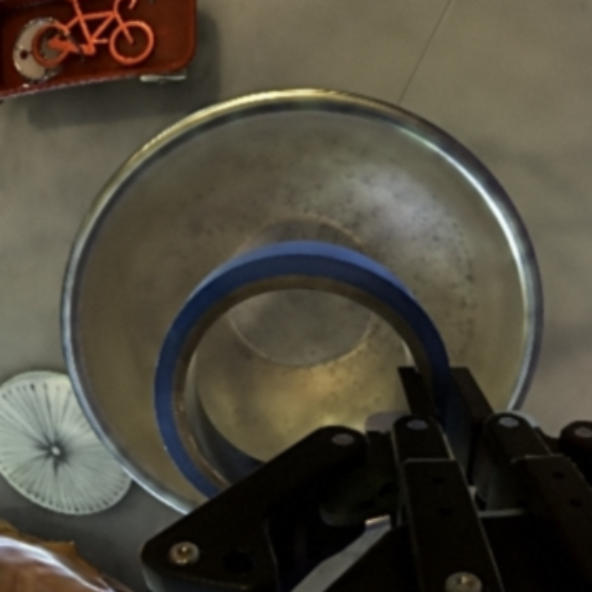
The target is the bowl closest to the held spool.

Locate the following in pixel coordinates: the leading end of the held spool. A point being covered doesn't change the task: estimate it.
[301, 377]

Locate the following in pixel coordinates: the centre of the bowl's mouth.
[304, 353]

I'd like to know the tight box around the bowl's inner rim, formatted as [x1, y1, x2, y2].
[71, 106, 532, 532]

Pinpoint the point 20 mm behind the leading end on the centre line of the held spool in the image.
[301, 403]

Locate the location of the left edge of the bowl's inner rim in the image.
[76, 367]

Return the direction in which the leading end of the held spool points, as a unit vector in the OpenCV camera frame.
[-0.05, -0.39, 0.92]

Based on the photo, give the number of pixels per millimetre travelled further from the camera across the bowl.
2.4

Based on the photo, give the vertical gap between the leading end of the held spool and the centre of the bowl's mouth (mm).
23.9 mm

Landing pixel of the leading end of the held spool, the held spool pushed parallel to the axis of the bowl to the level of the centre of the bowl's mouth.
[299, 349]

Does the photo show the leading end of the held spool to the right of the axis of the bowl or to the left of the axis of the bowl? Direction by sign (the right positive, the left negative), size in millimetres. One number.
-1.7

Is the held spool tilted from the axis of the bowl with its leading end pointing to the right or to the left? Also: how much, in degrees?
right, 1 degree

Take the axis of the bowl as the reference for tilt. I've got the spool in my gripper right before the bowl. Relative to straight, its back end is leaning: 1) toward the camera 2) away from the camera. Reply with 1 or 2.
1

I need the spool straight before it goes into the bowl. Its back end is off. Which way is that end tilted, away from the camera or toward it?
Toward the camera.

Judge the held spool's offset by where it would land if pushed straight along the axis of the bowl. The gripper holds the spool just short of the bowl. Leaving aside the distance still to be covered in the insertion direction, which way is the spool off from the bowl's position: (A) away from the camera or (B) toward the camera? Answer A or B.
B

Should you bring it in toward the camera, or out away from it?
Out away from it
